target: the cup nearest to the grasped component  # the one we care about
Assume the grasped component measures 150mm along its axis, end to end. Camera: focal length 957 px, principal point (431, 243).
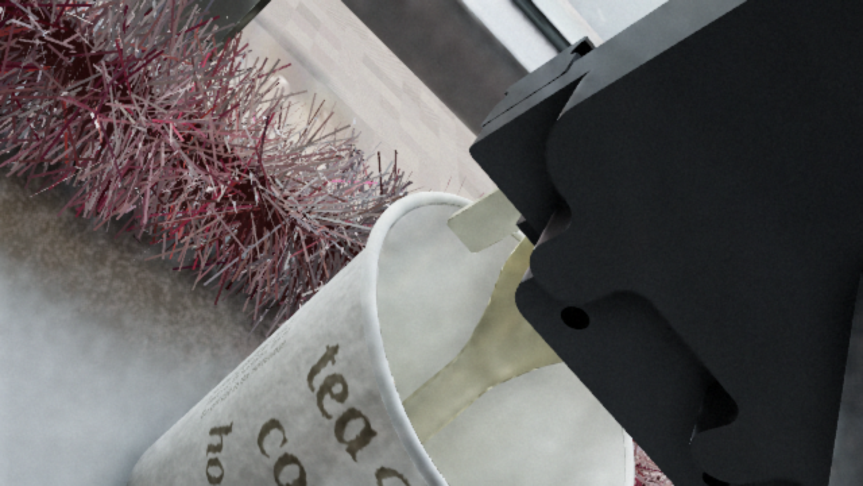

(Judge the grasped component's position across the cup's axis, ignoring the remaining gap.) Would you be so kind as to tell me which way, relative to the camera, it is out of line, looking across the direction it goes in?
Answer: Toward the camera
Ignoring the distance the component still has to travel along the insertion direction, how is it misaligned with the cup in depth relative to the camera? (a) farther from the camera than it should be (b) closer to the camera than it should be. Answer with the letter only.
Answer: b
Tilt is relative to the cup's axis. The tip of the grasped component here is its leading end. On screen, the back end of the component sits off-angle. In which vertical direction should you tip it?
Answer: Up
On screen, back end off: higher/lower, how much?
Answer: Lower, 5°
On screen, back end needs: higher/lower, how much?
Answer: Higher, 5°
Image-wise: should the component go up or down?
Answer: Down
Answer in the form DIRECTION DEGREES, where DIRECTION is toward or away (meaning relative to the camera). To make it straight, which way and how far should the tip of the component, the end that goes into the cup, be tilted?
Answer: toward 11
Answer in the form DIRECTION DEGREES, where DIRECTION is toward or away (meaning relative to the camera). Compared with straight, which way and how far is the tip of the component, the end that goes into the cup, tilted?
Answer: away 11
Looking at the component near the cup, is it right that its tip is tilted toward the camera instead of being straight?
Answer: No
